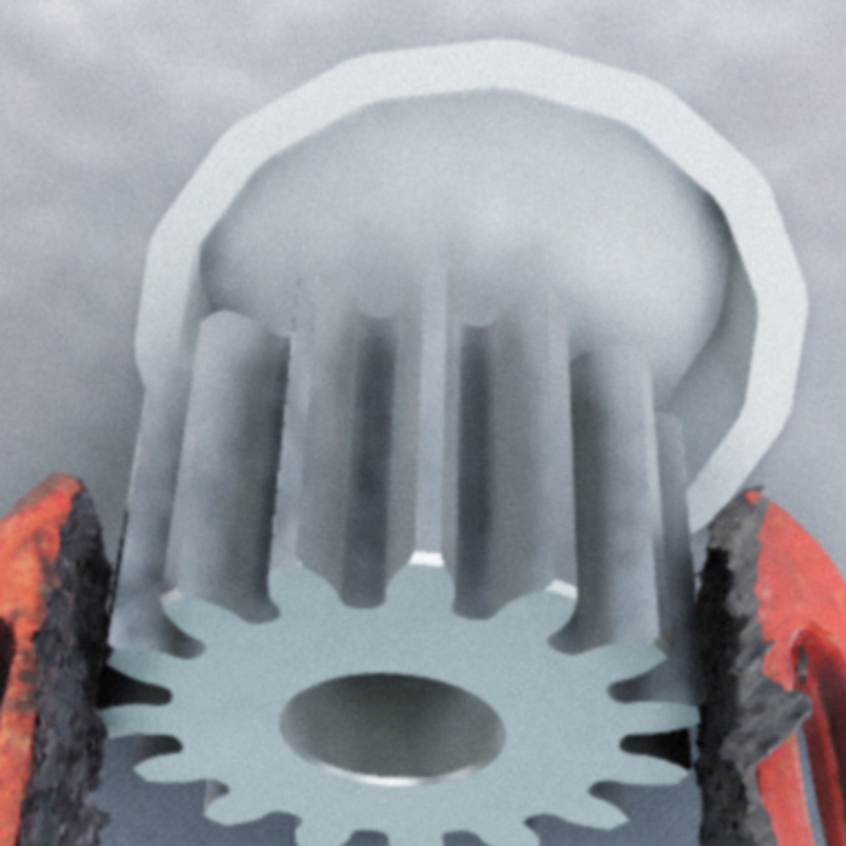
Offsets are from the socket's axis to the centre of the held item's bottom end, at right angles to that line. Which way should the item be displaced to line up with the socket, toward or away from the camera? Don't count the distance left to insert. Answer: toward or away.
toward

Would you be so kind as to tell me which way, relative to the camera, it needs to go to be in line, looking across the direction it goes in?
Toward the camera

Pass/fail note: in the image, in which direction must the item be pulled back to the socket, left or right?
Right

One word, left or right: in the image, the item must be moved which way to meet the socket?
right

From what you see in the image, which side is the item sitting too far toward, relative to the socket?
The left

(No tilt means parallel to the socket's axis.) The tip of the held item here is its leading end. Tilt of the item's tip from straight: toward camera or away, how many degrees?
Toward, 16°

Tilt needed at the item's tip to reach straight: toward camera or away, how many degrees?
Away, 16°

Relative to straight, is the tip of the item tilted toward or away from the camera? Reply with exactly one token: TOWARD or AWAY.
TOWARD
